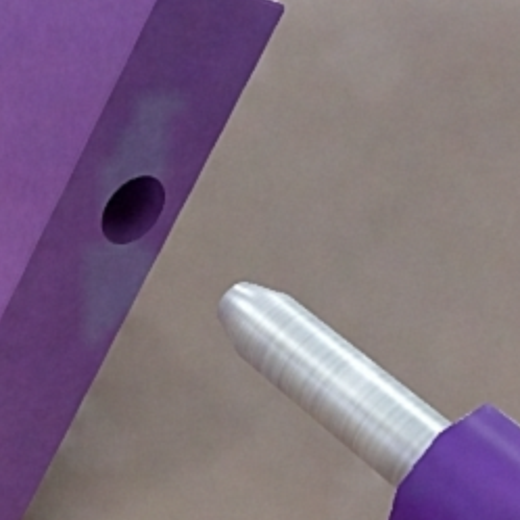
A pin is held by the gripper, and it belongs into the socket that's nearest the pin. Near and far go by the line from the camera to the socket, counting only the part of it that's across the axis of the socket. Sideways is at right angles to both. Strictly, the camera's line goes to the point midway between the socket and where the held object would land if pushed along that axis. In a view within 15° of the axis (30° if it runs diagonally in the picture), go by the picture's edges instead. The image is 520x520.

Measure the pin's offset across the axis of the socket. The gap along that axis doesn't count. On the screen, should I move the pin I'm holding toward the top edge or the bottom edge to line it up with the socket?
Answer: top

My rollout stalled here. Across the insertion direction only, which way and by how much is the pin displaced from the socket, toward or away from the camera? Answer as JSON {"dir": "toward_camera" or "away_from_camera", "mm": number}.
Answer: {"dir": "away_from_camera", "mm": 1.9}

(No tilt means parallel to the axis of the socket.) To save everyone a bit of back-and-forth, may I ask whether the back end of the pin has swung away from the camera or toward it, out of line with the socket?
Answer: Away

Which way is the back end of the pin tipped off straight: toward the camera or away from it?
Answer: The back end is tipped away from the camera.
